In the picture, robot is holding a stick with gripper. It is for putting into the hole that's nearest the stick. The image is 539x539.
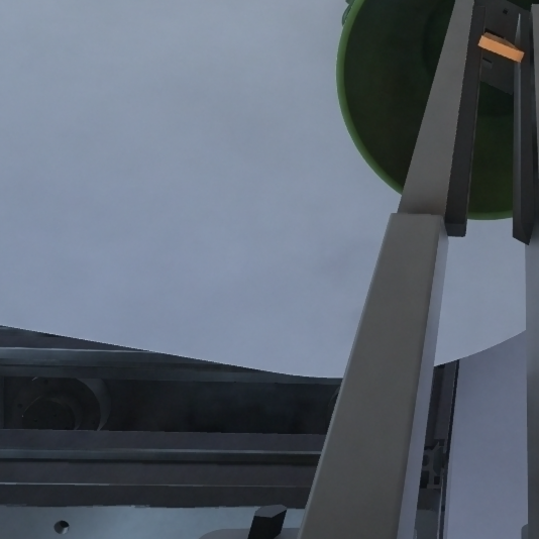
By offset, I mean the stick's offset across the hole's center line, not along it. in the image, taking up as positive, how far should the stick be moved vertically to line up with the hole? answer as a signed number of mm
+0.8 mm
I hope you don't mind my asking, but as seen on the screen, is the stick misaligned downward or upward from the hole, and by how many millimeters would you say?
Downward, 0.8 mm
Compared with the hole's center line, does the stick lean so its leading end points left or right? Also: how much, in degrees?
left, 1°
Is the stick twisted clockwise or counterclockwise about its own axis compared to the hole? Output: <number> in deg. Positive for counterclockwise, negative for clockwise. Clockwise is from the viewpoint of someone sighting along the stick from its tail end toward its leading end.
4
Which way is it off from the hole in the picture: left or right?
Right
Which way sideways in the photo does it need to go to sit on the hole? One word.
left
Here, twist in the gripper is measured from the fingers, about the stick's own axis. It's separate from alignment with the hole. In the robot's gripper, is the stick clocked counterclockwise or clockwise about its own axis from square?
clockwise
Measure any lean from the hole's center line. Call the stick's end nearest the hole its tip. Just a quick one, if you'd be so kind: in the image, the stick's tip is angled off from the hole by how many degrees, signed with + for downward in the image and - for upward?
+2°
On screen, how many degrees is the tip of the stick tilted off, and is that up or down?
2°, down
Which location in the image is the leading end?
(495, 38)
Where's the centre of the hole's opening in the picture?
(493, 36)
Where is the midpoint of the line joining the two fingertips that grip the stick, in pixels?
(500, 23)
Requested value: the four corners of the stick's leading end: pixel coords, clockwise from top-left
(486, 32), (506, 40), (504, 44), (484, 36)
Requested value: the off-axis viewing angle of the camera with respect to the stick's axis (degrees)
2°
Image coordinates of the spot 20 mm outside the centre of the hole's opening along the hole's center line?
(493, 38)
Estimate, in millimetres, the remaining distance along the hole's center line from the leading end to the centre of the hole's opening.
Hard to tell from nearly end-on: roughly 0 to 14 mm. A side view would help.
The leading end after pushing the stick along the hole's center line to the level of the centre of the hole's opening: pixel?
(495, 38)
